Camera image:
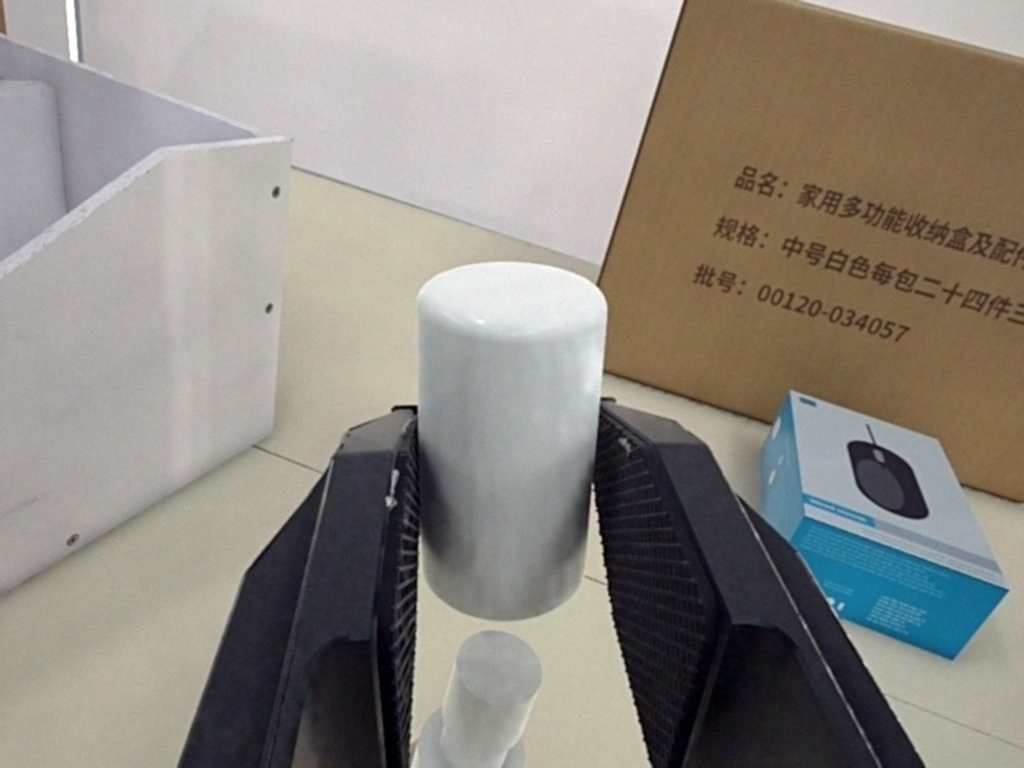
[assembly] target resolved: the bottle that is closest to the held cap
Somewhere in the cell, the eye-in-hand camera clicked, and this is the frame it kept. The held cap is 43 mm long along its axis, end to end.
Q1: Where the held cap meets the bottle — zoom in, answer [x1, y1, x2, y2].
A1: [150, 168, 750, 768]
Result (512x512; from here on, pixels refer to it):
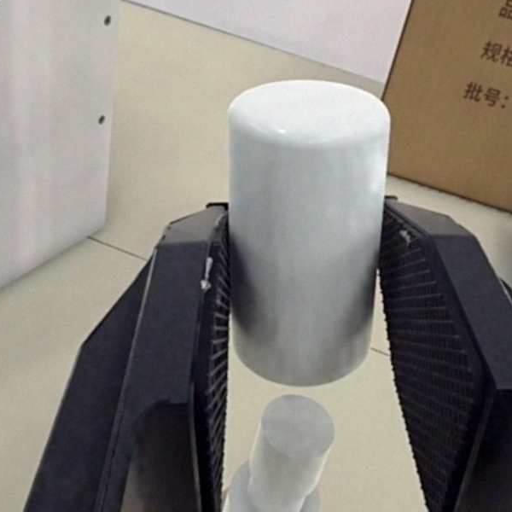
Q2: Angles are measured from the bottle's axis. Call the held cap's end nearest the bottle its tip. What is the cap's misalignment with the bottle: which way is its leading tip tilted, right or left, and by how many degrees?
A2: Right, 11.3 degrees
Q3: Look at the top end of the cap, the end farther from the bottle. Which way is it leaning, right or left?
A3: Left
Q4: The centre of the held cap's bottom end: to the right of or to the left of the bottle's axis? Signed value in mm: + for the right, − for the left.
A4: -4
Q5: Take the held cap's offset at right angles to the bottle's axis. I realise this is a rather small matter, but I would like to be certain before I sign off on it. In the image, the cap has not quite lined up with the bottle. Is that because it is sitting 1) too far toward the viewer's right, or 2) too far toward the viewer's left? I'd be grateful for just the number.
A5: 2
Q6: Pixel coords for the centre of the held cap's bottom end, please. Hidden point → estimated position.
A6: (301, 335)
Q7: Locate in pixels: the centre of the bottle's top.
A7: (299, 422)
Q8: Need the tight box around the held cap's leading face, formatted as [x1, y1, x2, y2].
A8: [231, 292, 371, 387]
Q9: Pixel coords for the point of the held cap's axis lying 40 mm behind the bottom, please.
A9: (308, 118)
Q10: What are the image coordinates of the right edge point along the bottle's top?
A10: (335, 434)
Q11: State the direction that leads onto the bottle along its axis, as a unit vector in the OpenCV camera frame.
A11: [-0.22, 0.85, 0.48]
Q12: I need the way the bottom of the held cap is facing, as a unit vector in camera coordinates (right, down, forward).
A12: [-0.03, 0.89, 0.46]
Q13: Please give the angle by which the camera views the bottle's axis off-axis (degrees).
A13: 40.0°
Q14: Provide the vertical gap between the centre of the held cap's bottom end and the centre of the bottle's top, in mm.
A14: 22 mm
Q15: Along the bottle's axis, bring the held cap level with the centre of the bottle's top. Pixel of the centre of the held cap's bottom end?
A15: (276, 417)
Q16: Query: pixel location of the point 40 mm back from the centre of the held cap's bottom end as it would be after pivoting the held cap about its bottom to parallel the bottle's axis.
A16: (363, 129)
